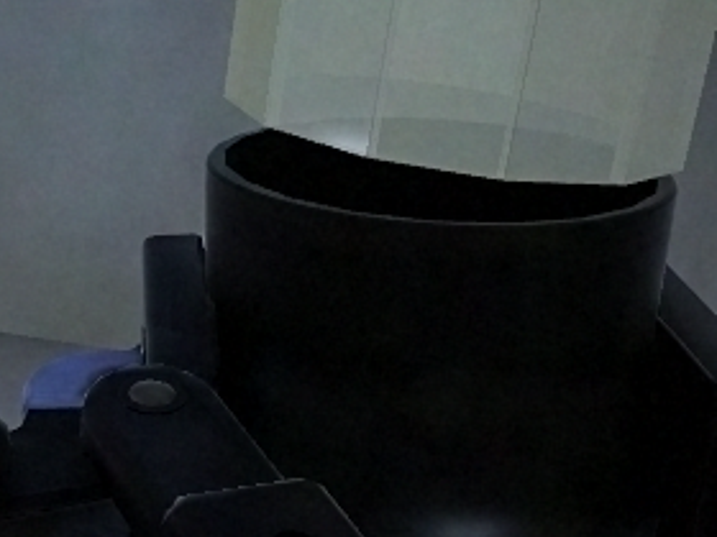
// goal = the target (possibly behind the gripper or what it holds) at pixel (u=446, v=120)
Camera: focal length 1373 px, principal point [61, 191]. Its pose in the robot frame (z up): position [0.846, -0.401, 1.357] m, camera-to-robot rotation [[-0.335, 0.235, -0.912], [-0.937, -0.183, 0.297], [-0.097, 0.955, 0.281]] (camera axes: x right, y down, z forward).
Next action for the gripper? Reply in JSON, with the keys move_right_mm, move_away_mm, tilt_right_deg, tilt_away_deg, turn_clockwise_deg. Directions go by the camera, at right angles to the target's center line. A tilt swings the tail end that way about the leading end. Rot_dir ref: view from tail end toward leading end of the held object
{"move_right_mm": 0.5, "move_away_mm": -11.9, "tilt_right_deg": -6, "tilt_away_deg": -1, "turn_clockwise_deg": 0}

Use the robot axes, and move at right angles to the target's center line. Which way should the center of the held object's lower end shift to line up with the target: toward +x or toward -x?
+x

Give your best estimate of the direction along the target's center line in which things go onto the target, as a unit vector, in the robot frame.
[0.00, 0.00, -1.00]

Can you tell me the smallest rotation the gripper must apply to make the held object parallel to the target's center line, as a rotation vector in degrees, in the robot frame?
[-6, 1, 0]

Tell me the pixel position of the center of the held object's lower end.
[433, 161]

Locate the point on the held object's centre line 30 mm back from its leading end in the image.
[415, 427]

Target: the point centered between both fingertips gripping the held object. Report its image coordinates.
[385, 299]

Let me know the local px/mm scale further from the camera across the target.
2.1

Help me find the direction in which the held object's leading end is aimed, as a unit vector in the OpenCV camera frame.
[-0.01, -0.96, -0.27]

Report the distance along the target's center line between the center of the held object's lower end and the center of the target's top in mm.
6.8 mm

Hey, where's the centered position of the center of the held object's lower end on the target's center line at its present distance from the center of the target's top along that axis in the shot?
[433, 189]

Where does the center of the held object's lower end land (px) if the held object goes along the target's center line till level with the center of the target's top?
[445, 97]

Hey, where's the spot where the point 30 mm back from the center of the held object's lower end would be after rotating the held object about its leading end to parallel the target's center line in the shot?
[385, 424]
